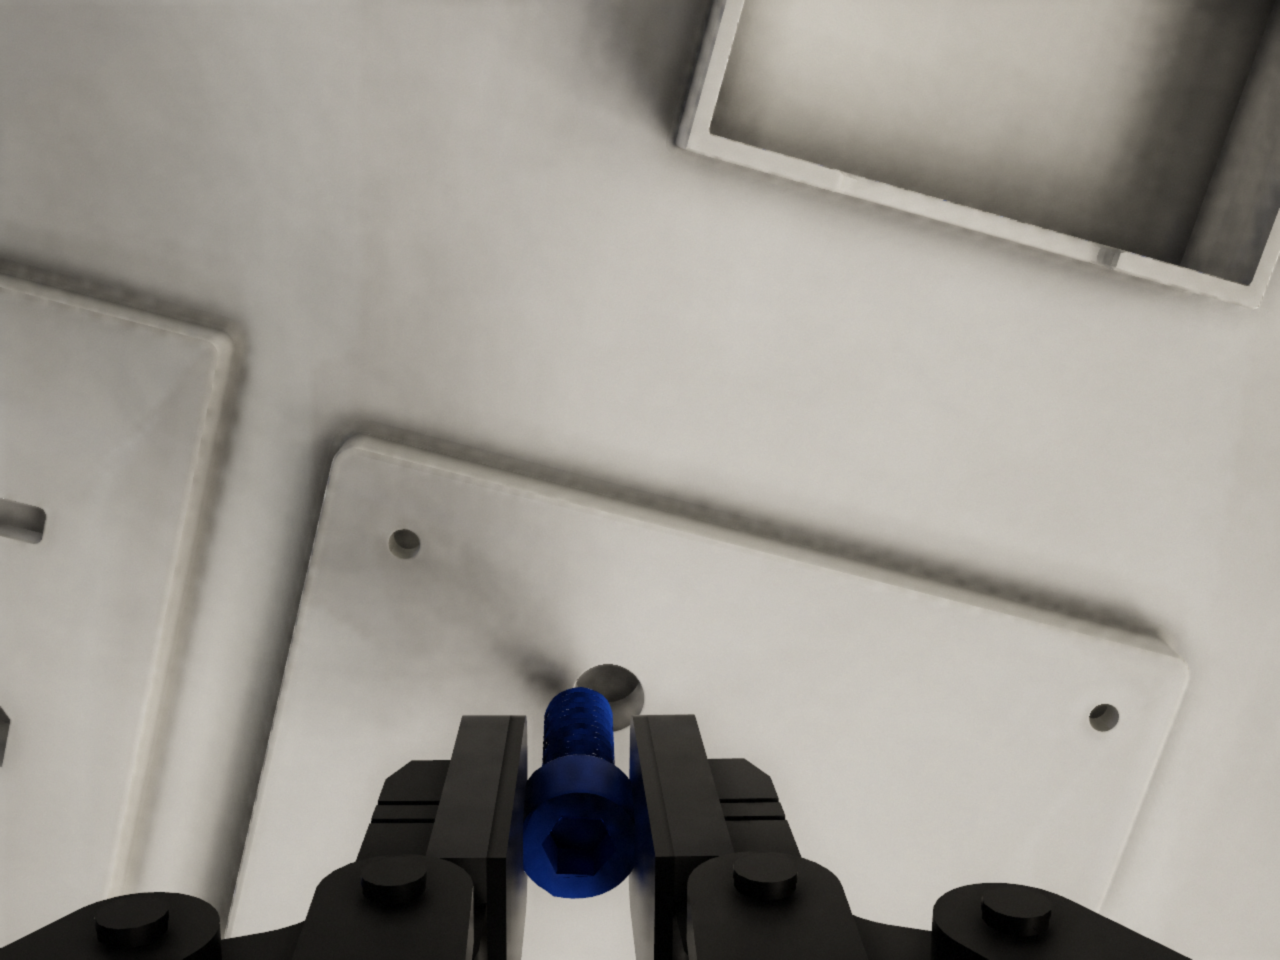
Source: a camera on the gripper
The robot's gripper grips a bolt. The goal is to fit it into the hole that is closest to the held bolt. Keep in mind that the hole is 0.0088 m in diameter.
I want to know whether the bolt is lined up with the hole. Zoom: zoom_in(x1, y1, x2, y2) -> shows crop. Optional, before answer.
zoom_in(490, 660, 730, 900)
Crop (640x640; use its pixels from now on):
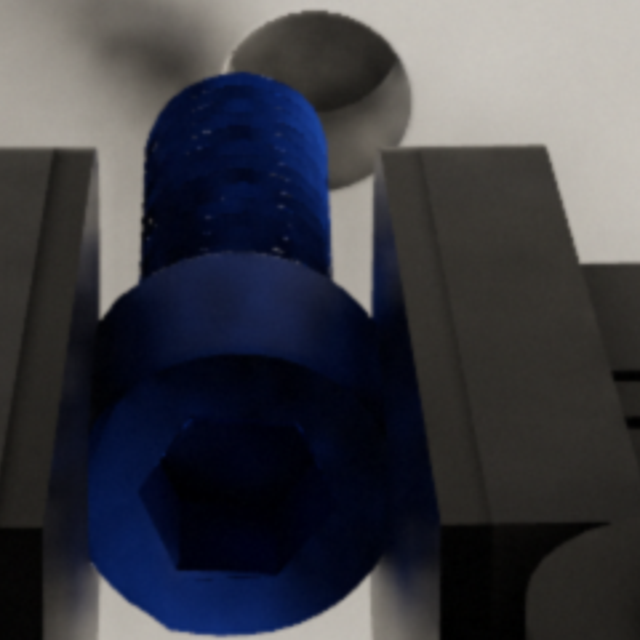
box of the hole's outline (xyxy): [218, 13, 408, 190]
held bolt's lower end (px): (236, 151)
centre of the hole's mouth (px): (314, 102)
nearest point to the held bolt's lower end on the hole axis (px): (314, 151)
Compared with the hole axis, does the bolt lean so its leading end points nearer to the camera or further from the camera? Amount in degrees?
4° nearer
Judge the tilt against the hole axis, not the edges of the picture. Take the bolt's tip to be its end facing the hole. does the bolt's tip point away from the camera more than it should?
no
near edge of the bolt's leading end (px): (237, 68)
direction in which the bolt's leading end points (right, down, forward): [-0.04, -0.32, 0.95]
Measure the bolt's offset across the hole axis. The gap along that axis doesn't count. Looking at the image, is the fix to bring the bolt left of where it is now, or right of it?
The fix is to bring it right.
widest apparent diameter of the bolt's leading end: 184 px
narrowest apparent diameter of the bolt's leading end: 162 px
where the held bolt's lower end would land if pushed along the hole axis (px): (238, 102)
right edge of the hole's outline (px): (409, 103)
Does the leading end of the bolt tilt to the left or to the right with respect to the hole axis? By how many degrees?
1° left
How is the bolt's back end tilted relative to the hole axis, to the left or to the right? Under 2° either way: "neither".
neither
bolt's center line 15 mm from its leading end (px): (236, 321)
